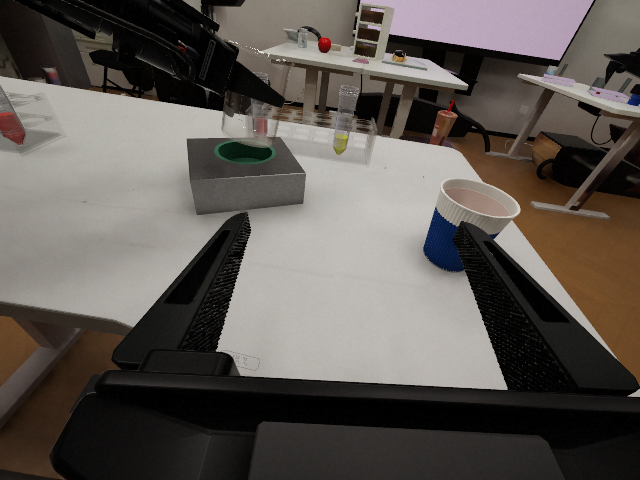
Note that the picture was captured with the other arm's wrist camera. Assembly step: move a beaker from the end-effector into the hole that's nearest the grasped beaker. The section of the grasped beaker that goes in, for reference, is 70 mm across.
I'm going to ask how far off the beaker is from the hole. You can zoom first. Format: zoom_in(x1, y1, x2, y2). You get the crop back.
zoom_in(170, 10, 340, 180)
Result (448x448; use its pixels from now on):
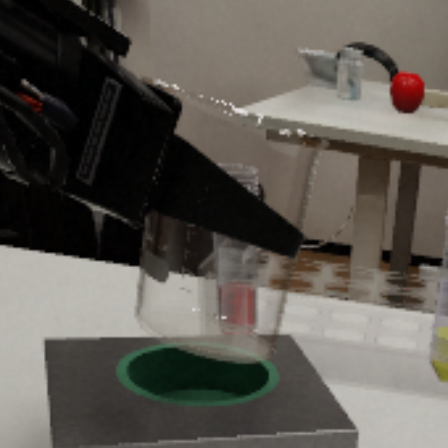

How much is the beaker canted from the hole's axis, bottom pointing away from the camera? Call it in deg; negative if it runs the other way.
-4

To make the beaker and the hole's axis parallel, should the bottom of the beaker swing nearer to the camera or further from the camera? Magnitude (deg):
4 deg further

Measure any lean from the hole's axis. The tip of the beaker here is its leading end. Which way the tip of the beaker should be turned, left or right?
It should be turned to the right.

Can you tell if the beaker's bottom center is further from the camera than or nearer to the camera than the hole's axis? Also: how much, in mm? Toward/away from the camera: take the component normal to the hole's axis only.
Unclear from this view: somewhere between 13.0 mm nearer and 2.0 mm further. I'd look again from closer, or from another side.

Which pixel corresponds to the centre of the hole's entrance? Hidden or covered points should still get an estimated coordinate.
[199, 371]

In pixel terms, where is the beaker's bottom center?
[206, 338]

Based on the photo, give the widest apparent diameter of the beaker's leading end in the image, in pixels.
139

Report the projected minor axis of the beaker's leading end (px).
38

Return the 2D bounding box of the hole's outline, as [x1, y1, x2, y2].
[127, 345, 269, 401]

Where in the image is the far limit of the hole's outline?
[197, 345]

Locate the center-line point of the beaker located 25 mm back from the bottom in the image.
[214, 288]

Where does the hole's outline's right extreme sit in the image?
[268, 373]

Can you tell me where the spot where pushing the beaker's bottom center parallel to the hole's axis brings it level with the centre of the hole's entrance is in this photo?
[207, 376]
